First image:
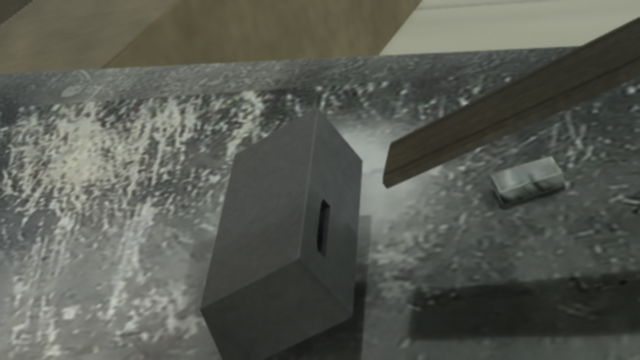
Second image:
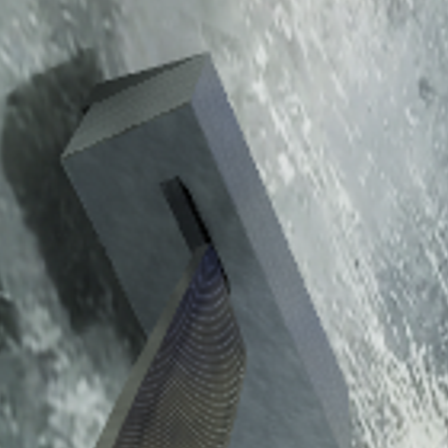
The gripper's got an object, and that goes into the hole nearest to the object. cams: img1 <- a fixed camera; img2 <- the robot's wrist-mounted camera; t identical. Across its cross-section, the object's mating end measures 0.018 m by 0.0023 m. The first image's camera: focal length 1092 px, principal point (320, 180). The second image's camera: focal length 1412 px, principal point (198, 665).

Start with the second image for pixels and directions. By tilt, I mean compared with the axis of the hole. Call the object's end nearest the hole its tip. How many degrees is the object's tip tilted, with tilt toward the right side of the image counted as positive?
2°
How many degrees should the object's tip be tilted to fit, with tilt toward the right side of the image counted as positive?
-2°
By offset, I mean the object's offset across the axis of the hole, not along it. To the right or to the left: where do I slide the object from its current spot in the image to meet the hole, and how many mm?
To the left, 5.8 mm
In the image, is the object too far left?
No
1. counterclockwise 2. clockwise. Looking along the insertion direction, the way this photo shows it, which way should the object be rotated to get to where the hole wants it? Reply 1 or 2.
1
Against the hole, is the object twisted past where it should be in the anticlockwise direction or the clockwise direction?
clockwise
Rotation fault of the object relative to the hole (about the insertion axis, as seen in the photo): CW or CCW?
CW
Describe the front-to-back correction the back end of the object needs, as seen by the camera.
Leaning away from the camera
